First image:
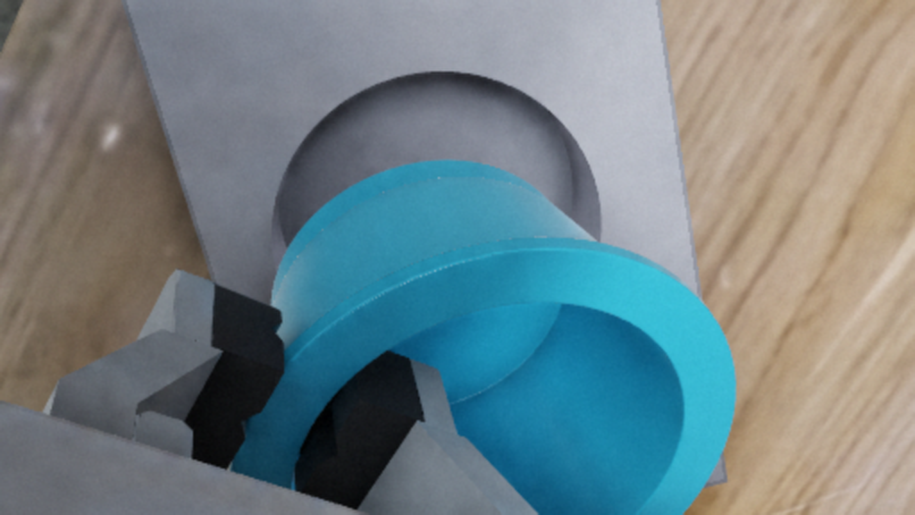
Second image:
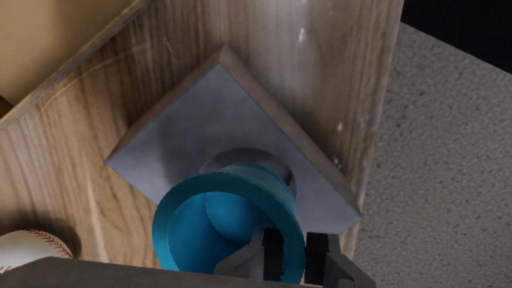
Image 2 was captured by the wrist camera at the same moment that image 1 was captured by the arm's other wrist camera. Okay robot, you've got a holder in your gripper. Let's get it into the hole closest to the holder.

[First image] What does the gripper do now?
Swing the holder's rear end 4 degrees to the left and 17 degrees nearer to the camera, pivoting on its leading end. Shift the holder 5.3 mm to the right and 2.1 mm nearer to the camera. Then slide it straight in.
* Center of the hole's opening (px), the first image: (439, 237)
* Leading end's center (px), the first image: (426, 295)
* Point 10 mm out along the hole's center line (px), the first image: (445, 254)
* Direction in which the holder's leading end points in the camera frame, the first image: [-0.26, -0.55, 0.79]
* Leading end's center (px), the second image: (248, 207)
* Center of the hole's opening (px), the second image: (245, 192)
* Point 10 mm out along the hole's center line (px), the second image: (245, 202)
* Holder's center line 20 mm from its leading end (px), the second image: (238, 224)
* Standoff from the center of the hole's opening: 21.8 mm
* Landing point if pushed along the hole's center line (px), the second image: (249, 185)
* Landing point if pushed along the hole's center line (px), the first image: (416, 254)

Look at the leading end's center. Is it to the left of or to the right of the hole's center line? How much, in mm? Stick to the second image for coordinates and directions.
2.3 mm right

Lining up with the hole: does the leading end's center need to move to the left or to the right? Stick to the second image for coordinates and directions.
Left
